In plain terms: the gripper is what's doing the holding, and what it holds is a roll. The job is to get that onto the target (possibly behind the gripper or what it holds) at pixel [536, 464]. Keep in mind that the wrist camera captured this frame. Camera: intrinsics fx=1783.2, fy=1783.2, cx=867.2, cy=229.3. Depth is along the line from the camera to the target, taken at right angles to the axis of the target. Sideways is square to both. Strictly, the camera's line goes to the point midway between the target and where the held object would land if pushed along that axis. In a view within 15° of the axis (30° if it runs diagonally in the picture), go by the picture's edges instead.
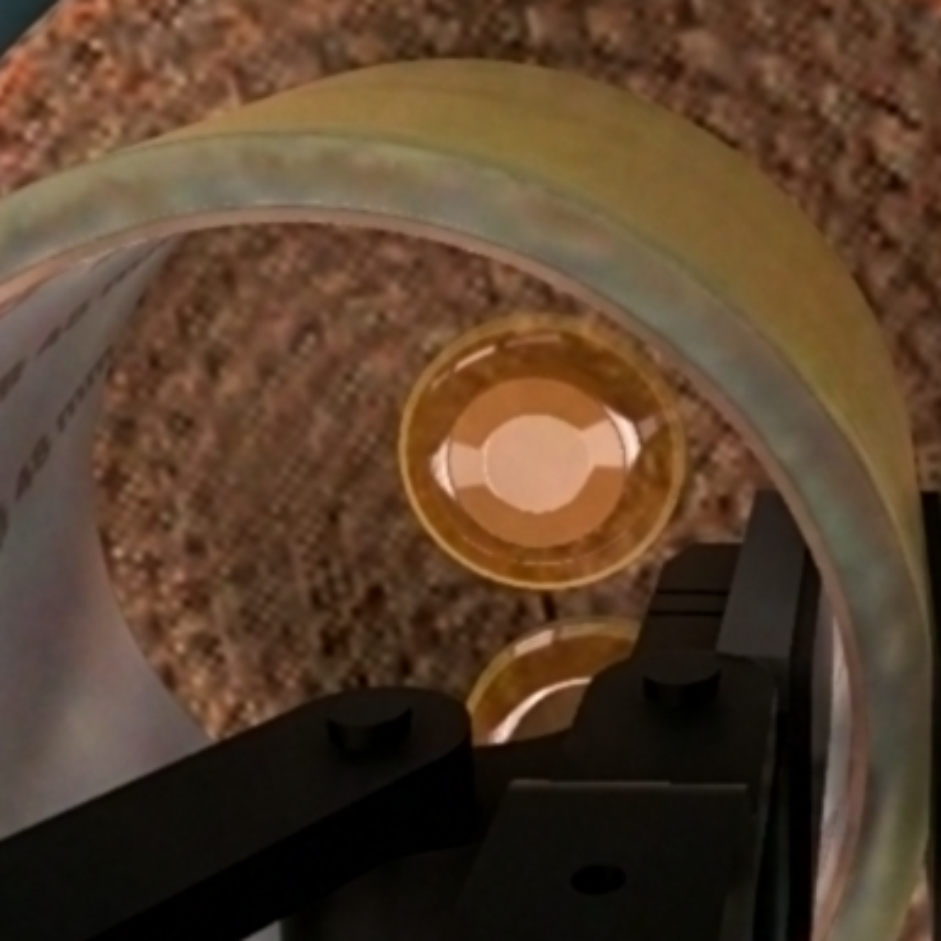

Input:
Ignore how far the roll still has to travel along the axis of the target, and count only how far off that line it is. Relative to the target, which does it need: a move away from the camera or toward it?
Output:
toward

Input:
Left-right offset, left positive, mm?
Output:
3.5 mm
